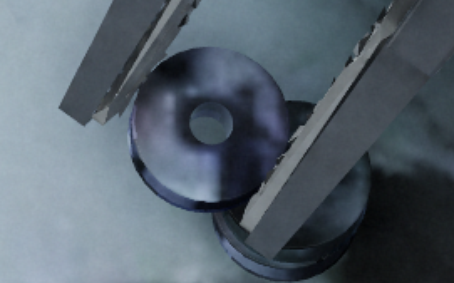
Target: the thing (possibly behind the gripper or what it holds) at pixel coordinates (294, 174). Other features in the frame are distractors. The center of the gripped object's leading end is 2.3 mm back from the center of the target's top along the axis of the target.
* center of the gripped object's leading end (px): (205, 137)
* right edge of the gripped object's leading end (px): (282, 141)
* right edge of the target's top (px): (372, 176)
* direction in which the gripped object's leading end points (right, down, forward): [-0.13, 0.17, 0.98]
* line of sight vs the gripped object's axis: 13 degrees
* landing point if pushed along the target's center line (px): (205, 141)
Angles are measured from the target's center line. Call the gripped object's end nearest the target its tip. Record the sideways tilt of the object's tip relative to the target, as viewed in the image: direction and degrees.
Left, 6°
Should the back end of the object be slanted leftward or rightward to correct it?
It should be slanted leftward.
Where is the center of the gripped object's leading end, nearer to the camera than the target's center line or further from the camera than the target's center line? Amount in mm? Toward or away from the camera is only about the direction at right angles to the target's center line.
4 mm further
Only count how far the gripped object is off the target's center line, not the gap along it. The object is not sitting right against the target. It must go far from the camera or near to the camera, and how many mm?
Near to the camera, by 4 mm.
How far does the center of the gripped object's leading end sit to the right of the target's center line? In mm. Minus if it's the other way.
-13
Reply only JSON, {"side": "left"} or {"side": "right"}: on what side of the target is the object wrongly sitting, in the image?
{"side": "left"}
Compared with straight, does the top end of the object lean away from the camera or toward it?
toward
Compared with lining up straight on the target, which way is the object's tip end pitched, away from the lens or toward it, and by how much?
Away from the lens, 4°
